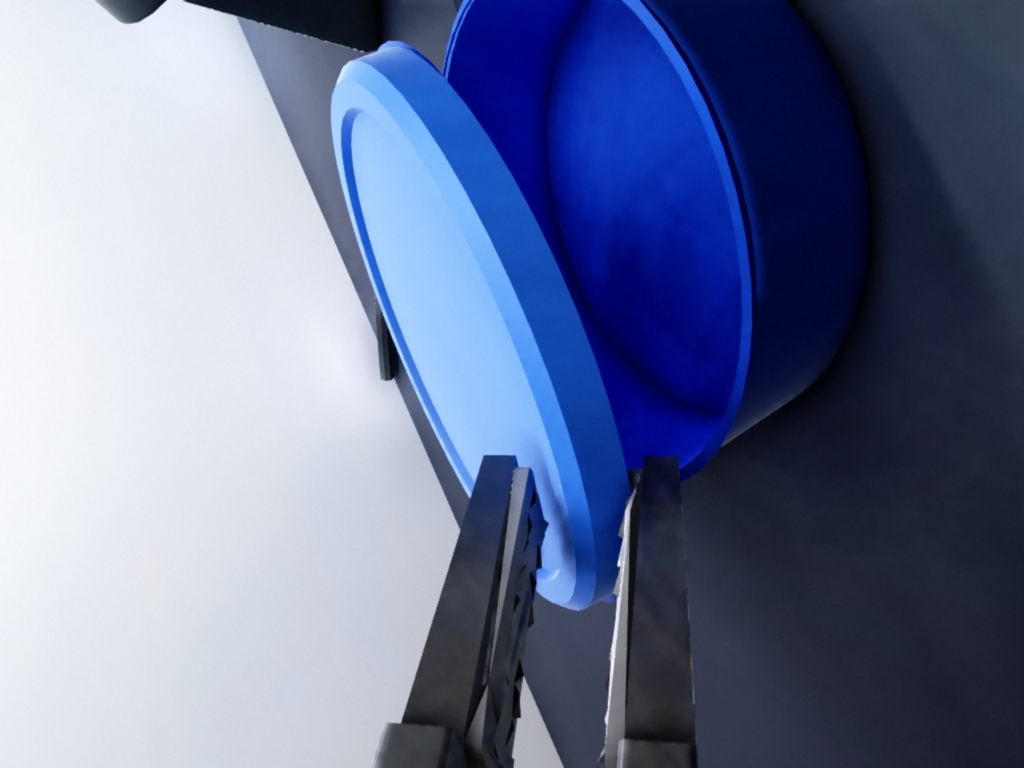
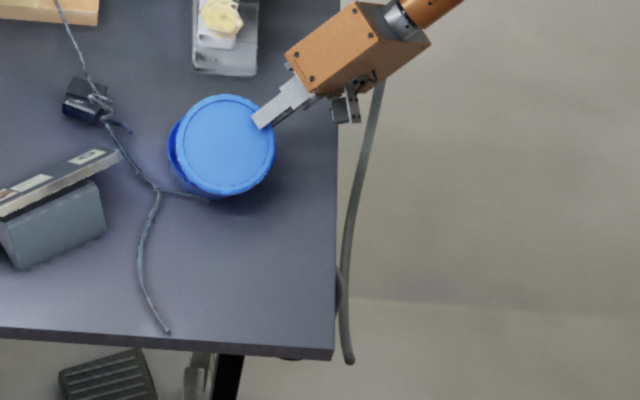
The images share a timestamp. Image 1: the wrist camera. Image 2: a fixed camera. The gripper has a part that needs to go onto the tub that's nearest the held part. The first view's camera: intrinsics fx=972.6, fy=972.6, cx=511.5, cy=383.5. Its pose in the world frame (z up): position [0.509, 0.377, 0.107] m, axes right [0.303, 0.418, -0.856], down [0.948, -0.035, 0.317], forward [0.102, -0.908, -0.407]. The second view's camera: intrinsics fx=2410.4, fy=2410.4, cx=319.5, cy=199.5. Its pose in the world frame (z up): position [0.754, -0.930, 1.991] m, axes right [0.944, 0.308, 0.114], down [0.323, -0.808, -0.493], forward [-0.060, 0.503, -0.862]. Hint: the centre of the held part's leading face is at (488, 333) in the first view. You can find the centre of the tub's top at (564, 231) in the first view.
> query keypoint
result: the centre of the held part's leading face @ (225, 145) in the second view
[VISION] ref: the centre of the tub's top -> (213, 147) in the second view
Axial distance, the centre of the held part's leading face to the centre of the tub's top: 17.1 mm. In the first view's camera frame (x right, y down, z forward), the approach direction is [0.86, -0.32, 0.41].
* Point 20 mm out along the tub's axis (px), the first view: (459, 262)
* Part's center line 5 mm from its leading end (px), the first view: (461, 344)
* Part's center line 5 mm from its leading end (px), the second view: (225, 144)
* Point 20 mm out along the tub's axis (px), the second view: (214, 136)
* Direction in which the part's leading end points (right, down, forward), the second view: [-0.12, 0.32, 0.94]
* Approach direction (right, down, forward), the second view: [-0.11, 0.49, 0.86]
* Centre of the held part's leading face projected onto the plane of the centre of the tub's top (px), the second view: (223, 155)
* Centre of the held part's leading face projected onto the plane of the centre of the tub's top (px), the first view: (573, 304)

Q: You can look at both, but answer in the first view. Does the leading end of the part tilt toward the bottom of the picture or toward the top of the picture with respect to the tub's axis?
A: Up

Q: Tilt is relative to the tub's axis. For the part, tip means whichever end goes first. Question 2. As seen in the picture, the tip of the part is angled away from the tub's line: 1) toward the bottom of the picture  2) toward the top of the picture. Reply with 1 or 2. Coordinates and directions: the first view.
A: 2

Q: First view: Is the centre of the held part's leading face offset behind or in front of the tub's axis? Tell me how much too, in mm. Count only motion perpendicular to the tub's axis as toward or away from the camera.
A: Behind, 4.5 mm

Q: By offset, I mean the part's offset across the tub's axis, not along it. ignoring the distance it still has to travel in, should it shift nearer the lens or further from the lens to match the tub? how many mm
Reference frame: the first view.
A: nearer the lens, 4.5 mm

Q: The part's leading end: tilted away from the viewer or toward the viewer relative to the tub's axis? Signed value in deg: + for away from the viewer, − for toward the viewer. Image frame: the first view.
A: -10

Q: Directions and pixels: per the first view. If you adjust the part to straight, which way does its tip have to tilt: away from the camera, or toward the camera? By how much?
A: Away from the camera, 10 degrees

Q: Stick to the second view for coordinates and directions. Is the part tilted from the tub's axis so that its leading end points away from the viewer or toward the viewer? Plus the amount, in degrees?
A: Away, 11°

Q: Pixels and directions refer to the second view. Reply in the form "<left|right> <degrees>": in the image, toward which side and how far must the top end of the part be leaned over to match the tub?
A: left 2

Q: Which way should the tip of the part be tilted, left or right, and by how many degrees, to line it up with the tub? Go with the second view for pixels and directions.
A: Right, 2 degrees

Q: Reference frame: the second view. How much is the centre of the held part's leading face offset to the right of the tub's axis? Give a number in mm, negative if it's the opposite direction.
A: 11.1
